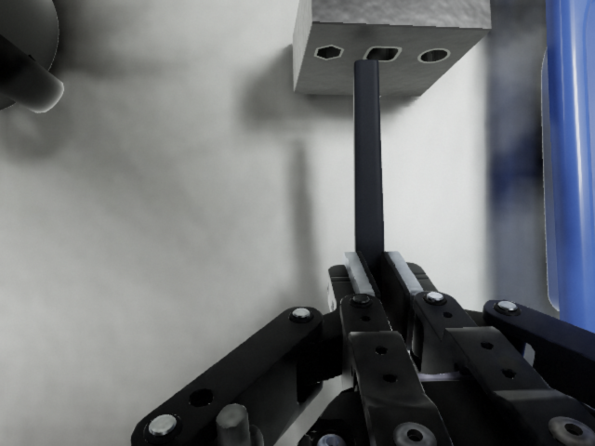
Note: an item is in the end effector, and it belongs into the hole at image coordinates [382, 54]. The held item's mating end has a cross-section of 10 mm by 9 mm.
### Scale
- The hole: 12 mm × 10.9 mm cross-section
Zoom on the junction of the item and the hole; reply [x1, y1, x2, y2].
[280, 0, 450, 170]
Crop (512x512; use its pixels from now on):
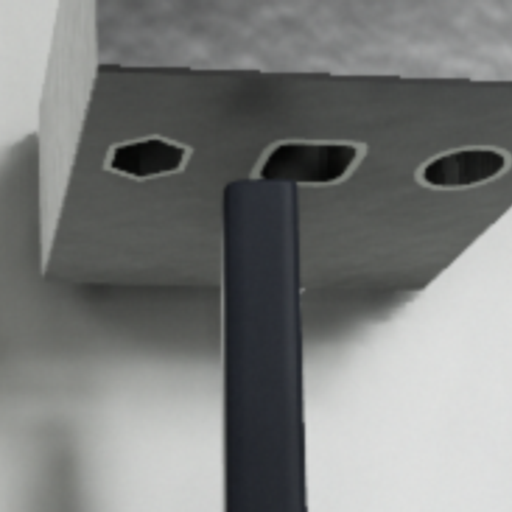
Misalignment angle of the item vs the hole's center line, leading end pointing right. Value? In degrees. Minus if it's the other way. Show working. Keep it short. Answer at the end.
Leading end at (258, 189)
30 mm back along its center line: (263, 416)
If it were straight, that would be at (266, 411)
The difference has a component of 3.3 px left
At about 7.7 px/mm, that's 3.3 / 7.7 = 0.4 mm
Its back end leans asin(0.4 / 30) = 1° that way, so its leading end points right
Answer: 1
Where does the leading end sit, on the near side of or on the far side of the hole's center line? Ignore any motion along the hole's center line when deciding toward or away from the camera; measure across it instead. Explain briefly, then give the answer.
Leading end at (258, 189), hole at (307, 163)
Gap along the axis ≈ 7.6 mm
Pushed straight in, it lands at (256, 134)
Its miss has a component of 35.1 px to the near side
Scale that way ≈ 3.48 px/mm
Offset = 35.1 / 3.48 = 10.1 mm
Answer: near side
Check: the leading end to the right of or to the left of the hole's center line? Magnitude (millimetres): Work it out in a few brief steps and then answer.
Leading end at (258, 189), hole at (307, 163)
Gap along the axis ≈ 7.6 mm
Pushed straight in, it lands at (256, 134)
Its miss has a component of 50.3 px left
Scale that way ≈ 7.49 px/mm
Offset = 50.3 / 7.49 = 6.7 mm
Answer: 6.7 mm left
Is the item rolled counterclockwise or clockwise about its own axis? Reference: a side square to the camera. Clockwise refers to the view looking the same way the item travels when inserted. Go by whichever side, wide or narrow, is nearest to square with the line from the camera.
clockwise
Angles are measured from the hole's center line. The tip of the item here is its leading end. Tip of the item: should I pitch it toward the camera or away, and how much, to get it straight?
Away, 5°
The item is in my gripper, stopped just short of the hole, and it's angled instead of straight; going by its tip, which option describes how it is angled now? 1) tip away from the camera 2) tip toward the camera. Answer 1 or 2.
2
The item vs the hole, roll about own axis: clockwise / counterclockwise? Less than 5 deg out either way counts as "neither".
counterclockwise
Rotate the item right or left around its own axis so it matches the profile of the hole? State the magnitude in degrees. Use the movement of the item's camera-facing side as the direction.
9 deg right
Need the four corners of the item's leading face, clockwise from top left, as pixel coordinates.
(224, 178), (300, 175), (291, 199), (218, 202)
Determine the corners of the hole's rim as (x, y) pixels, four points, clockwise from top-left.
(277, 143), (362, 146), (336, 182), (255, 180)
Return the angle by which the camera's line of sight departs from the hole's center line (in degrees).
65
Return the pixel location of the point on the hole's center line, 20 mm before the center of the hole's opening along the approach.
(312, 303)
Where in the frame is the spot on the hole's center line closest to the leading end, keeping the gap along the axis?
(309, 216)
